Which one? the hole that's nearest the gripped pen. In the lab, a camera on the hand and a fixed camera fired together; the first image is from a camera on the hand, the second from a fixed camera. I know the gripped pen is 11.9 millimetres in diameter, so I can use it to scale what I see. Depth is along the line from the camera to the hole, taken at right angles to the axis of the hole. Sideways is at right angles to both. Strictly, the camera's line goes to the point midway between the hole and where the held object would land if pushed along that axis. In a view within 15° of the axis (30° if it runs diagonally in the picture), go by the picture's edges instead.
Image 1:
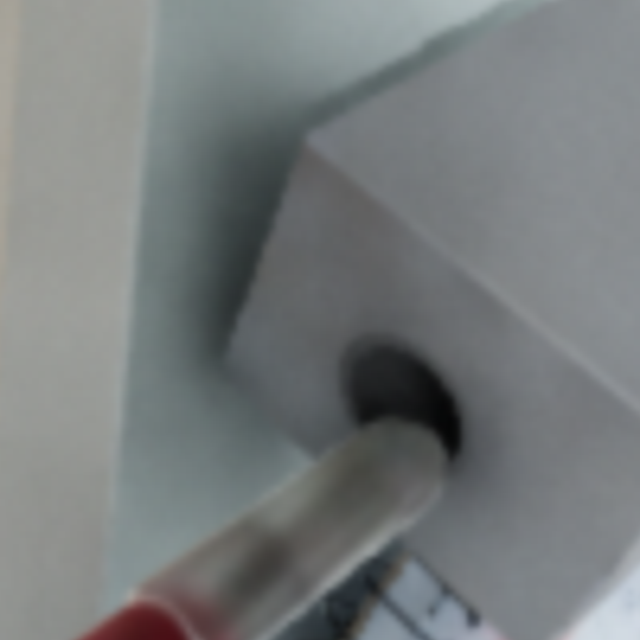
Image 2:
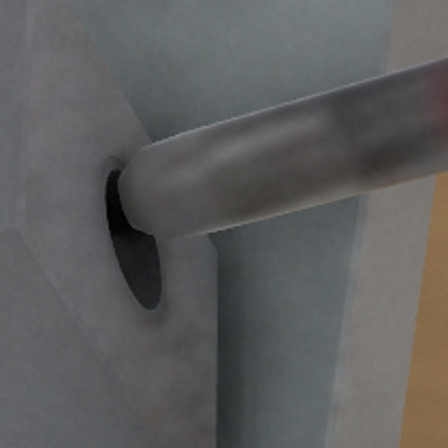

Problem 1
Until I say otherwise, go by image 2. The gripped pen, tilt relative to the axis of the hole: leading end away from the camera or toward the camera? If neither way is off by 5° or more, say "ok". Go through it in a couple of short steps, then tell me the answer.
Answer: If it were straight, the gripped pen would be seen about 73° from end-on
It's seen about 73° from end-on
Its tail end leans 73 - 73 = 0°
Final answer: ok
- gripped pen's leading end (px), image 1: (425, 444)
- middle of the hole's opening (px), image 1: (403, 407)
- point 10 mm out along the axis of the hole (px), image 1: (346, 450)
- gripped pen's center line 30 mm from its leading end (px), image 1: (242, 583)
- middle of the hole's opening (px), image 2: (133, 239)
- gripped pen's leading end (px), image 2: (123, 202)
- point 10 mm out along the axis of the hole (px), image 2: (219, 216)
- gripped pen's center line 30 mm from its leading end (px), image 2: (384, 131)
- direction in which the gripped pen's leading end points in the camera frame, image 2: [-0.94, 0.26, 0.23]
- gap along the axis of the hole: 0.7 mm
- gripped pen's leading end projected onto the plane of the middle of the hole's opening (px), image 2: (117, 204)
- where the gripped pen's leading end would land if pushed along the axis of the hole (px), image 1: (429, 441)
